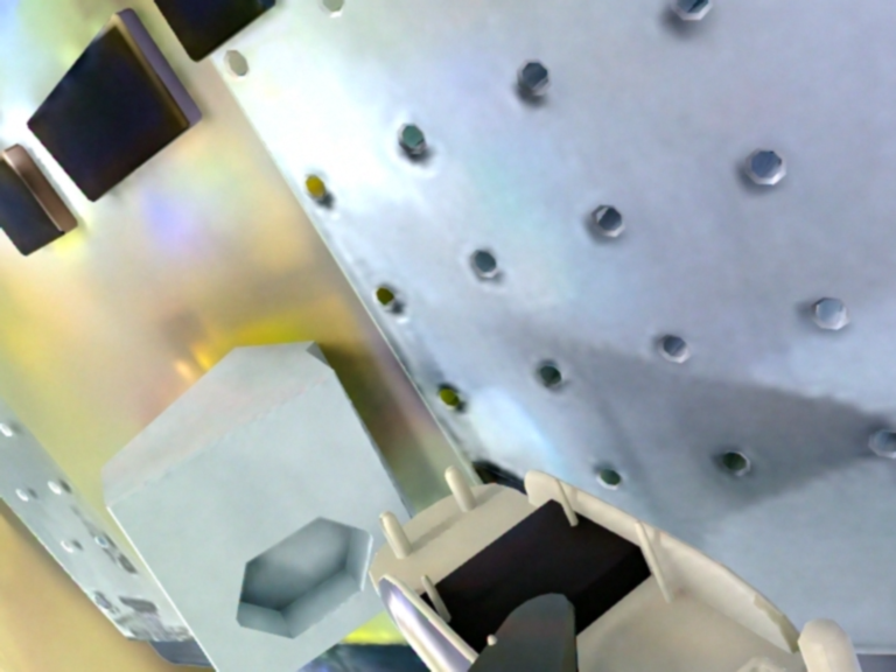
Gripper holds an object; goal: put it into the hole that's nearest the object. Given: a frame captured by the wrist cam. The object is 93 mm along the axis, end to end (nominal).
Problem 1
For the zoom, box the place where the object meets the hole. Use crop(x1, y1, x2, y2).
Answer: crop(160, 152, 680, 672)
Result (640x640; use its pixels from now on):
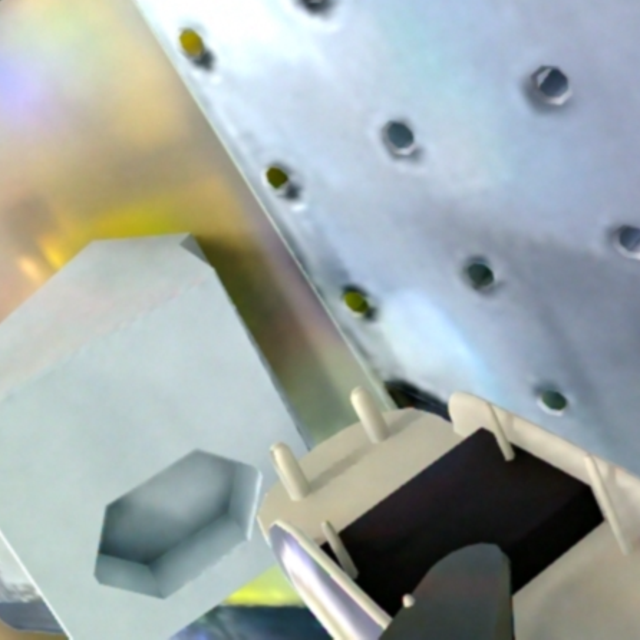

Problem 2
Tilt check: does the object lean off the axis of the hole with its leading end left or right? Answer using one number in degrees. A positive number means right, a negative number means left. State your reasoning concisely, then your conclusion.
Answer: Leading end at (319, 450)
50 mm back along its center line: (521, 607)
If it were straight, that would be at (500, 622)
The difference has a component of 21.3 px right
At about 8.76 px/mm, that's 21.3 / 8.76 = 2.4 mm
Its rear end leans asin(2.4 / 50) = 3° that way, so its leading end points left
Answer: -3

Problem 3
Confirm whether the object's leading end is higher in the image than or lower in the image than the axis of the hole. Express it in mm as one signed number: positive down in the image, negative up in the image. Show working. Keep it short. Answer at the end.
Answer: Leading end at (319, 450), hole at (180, 524)
Gap along the axis ≈ 17.3 mm
Pushed straight in, it lands at (279, 413)
Its miss has a component of 94.9 px up in the image
Scale that way ≈ 6.07 px/mm
Offset = 94.9 / 6.07 = 15.6 mm
Answer: -15.6

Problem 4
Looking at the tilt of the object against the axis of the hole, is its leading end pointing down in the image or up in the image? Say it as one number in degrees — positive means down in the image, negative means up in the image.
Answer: 1

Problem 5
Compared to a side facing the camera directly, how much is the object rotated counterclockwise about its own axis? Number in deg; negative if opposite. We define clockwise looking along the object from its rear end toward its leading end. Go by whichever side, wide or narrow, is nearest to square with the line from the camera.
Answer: -21

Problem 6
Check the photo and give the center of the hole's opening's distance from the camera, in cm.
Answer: 17.3 cm

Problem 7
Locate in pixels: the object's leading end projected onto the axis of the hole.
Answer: (210, 574)
